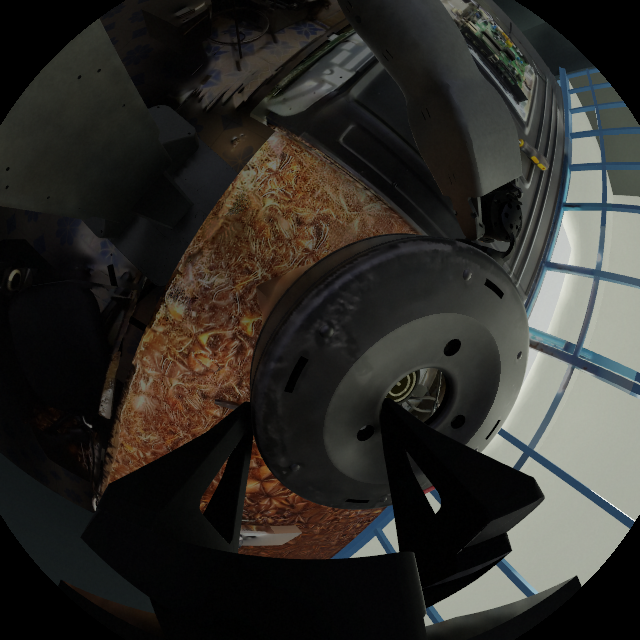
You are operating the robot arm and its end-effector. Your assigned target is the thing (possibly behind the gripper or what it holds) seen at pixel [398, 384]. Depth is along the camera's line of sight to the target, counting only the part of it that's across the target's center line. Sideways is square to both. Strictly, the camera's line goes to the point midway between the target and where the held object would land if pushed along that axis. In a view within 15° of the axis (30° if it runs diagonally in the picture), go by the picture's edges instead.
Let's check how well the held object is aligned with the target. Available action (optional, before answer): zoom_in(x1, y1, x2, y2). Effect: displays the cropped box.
zoom_in(190, 160, 570, 540)
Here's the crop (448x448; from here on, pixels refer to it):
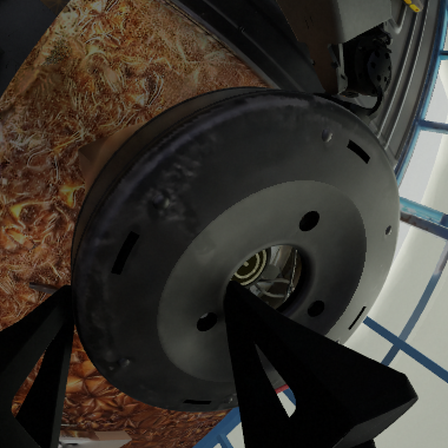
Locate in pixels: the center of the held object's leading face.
x=245, y=263
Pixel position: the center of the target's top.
x=246, y=264
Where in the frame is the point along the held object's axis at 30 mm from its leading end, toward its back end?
x=278, y=300
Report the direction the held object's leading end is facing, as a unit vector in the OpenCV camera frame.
[-0.17, -0.28, 0.95]
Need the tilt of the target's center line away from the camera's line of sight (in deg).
45°
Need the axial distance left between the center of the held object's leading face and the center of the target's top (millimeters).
13.4 mm
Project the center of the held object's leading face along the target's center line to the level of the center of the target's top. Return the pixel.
x=231, y=251
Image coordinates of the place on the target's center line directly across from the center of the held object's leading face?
x=261, y=276
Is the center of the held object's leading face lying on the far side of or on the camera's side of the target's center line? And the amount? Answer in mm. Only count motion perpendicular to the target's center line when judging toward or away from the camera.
camera's side, 14.2 mm
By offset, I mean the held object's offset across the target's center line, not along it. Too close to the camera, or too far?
Too close.
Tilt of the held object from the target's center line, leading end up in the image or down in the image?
up
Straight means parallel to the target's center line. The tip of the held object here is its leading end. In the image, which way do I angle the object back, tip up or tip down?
Tip down
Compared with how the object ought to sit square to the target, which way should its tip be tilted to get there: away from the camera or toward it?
Toward it
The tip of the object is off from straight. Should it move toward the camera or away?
toward
